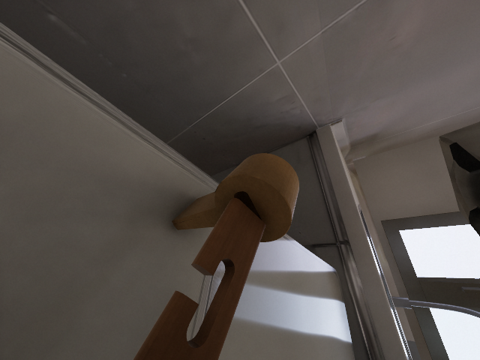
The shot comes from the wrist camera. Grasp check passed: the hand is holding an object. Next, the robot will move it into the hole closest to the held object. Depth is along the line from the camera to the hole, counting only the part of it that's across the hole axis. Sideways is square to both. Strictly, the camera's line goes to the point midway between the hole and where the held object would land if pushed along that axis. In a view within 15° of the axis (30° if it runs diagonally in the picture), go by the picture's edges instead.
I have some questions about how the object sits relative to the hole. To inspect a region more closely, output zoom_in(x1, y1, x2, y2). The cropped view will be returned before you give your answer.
zoom_in(80, 110, 330, 360)
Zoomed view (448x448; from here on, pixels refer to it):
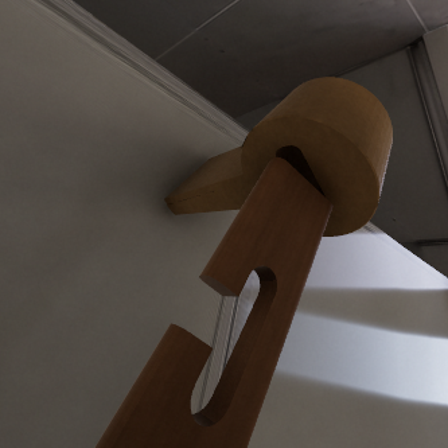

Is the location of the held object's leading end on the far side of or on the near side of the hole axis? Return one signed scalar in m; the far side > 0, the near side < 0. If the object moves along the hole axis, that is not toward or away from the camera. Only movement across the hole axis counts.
-0.0017

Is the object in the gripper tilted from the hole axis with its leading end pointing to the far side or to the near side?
Near side

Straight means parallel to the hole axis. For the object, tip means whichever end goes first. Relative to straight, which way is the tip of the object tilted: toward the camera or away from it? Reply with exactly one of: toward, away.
toward

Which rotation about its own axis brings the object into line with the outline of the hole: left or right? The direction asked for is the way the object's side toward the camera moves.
Right

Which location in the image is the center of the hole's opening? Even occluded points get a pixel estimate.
(303, 182)

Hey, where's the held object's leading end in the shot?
(301, 185)

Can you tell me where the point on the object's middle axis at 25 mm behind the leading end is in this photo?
(270, 251)

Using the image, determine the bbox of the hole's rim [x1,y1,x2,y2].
[275, 145, 330, 215]

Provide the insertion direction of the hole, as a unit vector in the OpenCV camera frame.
[0.40, -0.45, 0.80]

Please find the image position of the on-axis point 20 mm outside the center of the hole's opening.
(280, 221)

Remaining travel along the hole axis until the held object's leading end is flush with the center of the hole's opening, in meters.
0.0038 m

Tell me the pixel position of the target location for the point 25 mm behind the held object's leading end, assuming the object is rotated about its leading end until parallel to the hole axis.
(269, 240)

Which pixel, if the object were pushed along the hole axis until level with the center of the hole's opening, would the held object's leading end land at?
(305, 178)
